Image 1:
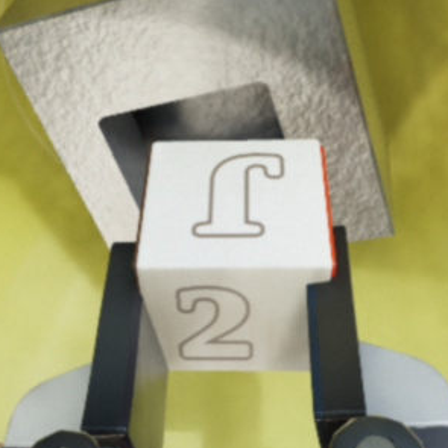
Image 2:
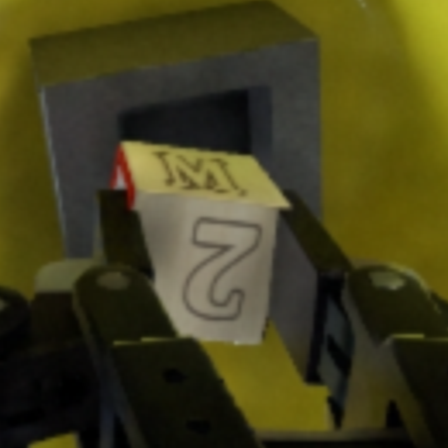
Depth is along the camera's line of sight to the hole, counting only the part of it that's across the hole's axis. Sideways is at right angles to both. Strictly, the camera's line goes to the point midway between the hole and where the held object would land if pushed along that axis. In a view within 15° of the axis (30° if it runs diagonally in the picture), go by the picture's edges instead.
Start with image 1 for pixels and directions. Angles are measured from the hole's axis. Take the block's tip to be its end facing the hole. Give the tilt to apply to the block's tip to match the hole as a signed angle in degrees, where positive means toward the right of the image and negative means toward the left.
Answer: +6°
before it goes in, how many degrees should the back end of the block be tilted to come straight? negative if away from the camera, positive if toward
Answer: +5°
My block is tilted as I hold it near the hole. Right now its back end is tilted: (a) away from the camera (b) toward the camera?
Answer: a
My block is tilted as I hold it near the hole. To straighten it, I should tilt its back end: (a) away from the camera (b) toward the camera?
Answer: b
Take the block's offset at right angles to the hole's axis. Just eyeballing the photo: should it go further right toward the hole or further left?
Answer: It should go further left.
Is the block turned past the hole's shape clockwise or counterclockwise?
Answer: clockwise
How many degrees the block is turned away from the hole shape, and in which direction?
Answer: 16° clockwise
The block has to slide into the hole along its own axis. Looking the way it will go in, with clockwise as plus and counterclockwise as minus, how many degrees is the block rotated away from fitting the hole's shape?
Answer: +16°
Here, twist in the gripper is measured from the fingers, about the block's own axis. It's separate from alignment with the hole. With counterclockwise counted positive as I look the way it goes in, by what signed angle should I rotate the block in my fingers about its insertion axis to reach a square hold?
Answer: 7°
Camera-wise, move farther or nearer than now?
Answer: Farther
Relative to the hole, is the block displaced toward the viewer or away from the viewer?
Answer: Toward the viewer
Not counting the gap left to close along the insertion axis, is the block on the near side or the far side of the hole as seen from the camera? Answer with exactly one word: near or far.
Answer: near
